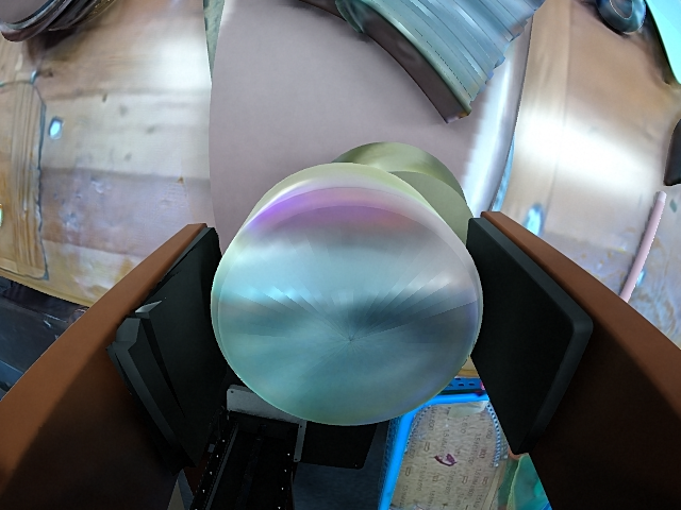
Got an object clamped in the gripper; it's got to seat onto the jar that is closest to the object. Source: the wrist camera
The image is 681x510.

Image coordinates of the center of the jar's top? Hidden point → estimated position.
[406, 248]

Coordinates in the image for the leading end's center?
[344, 275]

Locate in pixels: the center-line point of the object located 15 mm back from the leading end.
[346, 314]

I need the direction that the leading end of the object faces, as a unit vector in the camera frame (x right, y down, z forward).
[-0.02, -0.40, 0.92]

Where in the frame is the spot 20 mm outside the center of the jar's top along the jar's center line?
[424, 273]

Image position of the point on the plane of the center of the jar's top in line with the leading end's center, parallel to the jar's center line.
[344, 262]

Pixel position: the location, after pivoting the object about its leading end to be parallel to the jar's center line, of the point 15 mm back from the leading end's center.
[344, 302]

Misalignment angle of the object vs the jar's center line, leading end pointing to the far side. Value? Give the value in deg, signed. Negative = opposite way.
-9
